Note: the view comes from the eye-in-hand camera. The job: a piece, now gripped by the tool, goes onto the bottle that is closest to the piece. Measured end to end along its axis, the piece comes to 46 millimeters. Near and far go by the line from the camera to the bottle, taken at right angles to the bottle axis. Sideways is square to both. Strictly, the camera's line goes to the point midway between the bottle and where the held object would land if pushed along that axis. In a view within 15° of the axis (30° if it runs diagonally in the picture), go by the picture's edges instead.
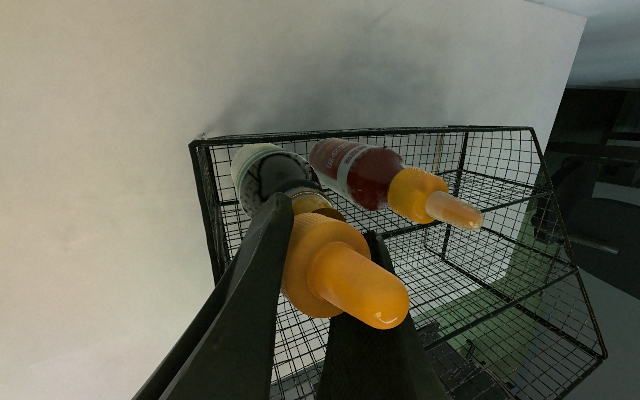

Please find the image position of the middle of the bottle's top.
x=321, y=235

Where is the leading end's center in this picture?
x=307, y=255

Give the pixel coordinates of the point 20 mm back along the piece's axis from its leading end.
x=332, y=272

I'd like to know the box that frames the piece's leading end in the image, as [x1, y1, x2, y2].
[264, 212, 344, 297]

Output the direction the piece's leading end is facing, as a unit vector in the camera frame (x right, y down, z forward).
[-0.43, -0.04, 0.90]

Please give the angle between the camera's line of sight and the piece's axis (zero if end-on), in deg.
27

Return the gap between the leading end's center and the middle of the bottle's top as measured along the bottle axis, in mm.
9.5

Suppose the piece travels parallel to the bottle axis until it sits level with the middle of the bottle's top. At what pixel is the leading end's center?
x=299, y=243

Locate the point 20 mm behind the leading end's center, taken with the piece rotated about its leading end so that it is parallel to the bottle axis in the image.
x=331, y=289

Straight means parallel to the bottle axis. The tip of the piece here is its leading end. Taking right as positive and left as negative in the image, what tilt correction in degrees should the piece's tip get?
10°

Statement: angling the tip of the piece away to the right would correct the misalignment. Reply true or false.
true

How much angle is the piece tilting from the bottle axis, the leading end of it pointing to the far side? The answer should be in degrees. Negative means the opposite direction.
12

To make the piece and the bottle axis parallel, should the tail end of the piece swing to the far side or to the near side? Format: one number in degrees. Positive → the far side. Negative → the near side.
12
